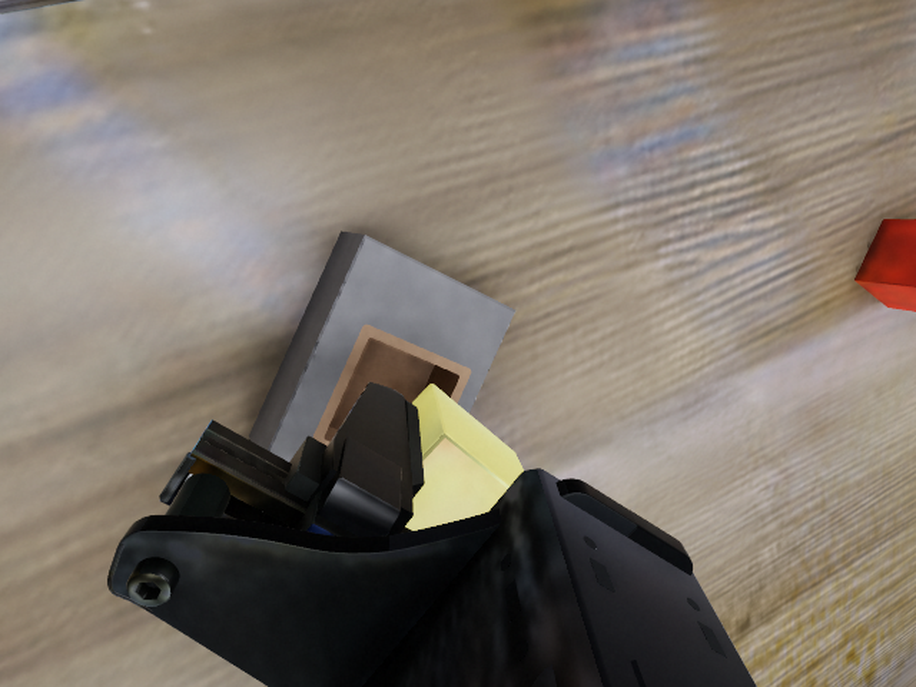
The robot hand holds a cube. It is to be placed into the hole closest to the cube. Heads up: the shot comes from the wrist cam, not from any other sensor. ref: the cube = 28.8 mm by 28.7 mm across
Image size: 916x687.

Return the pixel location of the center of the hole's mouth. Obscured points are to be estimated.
(394, 406)
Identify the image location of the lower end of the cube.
(434, 460)
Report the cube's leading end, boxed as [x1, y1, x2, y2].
[350, 381, 516, 534]
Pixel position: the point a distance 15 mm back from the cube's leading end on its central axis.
(440, 488)
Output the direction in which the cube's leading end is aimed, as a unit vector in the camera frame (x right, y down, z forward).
[-0.12, -0.26, 0.96]
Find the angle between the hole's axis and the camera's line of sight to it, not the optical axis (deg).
25
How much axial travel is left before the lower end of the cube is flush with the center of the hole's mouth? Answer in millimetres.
27.4 mm
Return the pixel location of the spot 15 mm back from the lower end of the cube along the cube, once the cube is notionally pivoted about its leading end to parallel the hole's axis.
(460, 483)
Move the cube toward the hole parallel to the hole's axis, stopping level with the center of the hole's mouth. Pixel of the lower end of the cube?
(397, 426)
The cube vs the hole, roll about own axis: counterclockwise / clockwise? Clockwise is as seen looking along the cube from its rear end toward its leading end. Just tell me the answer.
Clockwise
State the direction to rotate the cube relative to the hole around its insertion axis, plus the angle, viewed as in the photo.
counterclockwise, 15°
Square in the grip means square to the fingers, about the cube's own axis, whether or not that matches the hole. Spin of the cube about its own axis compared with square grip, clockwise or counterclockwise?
Clockwise
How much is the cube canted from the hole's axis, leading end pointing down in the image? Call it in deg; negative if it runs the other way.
-3
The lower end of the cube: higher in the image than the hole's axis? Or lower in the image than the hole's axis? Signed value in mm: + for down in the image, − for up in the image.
6.1
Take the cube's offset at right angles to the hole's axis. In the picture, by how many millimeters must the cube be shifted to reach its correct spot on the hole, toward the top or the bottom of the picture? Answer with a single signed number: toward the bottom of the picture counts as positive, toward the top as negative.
-6.1 mm
